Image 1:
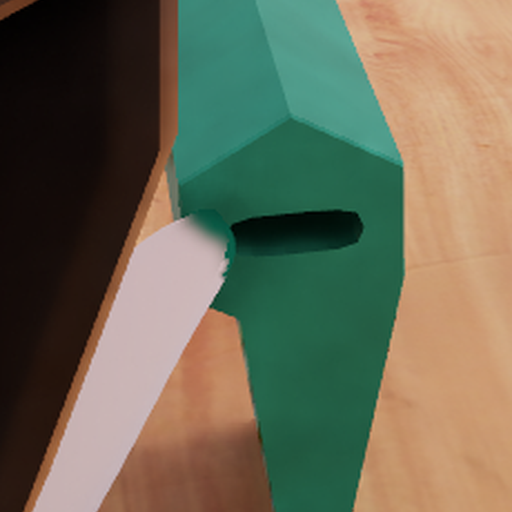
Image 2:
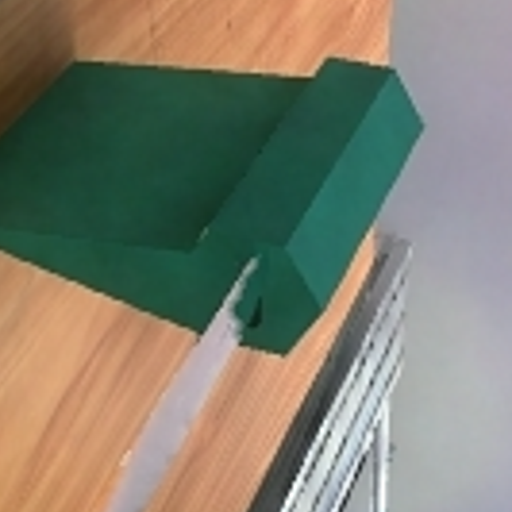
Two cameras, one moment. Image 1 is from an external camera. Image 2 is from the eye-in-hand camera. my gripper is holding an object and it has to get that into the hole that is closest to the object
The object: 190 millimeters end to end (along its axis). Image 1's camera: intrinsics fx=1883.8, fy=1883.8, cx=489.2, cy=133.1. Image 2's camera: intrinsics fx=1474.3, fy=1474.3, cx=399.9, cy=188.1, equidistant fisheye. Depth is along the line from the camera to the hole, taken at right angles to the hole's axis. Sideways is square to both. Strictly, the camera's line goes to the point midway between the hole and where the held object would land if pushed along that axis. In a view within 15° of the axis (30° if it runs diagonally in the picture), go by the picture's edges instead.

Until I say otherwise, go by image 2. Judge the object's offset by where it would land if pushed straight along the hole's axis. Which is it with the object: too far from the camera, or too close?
Too close to the camera, 10.1 mm.
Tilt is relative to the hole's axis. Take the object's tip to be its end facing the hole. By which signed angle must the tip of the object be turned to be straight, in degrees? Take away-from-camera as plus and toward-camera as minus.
-19°
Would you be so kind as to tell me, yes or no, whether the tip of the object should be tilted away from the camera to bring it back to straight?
No
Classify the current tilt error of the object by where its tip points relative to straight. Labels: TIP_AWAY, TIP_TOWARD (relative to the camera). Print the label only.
TIP_AWAY
